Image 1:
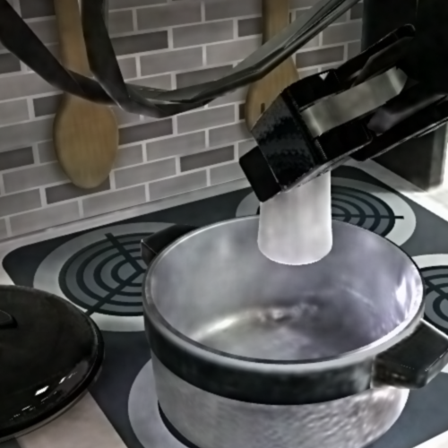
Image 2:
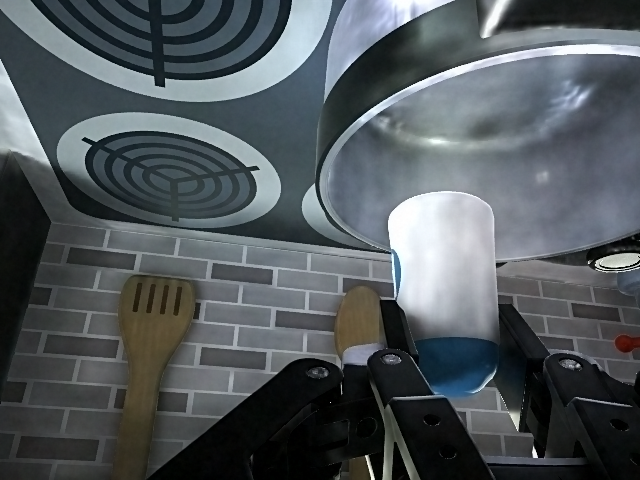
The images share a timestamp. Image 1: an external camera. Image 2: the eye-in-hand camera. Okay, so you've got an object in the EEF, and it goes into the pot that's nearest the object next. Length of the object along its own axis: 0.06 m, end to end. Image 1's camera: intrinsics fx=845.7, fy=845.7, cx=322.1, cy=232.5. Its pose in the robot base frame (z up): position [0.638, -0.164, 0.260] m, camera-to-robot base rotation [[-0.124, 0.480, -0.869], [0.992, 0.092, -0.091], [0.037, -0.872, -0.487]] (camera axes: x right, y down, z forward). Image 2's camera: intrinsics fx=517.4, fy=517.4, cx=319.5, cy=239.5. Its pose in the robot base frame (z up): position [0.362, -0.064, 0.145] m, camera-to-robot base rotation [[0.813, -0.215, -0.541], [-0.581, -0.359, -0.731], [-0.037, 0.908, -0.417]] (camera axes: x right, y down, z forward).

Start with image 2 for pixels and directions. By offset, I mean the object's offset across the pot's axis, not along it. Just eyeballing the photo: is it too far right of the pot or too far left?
It's too far left.
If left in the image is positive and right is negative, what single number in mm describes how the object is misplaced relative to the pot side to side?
+23 mm
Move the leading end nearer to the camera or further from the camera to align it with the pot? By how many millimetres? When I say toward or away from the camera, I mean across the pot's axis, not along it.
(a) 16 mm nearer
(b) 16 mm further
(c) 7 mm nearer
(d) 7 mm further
c
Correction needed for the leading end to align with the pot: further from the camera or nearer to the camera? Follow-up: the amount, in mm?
7 mm nearer
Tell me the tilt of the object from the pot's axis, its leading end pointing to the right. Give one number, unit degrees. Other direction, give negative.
-0.3
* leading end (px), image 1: (294, 248)
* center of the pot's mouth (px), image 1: (284, 277)
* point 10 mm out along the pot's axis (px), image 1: (285, 258)
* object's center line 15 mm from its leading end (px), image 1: (295, 219)
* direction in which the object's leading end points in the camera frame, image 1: [-0.03, 0.87, 0.49]
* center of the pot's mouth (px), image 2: (511, 191)
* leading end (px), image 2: (439, 213)
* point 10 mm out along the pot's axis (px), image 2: (514, 219)
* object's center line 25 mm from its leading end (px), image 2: (444, 283)
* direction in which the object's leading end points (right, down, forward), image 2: [0.03, -0.91, 0.41]
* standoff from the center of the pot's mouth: 1 mm
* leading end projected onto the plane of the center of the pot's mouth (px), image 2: (438, 209)
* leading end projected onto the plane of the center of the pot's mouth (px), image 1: (294, 250)
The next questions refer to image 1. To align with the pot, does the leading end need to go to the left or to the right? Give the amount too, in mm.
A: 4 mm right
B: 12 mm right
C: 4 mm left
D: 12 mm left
C
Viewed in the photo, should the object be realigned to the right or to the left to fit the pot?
Left
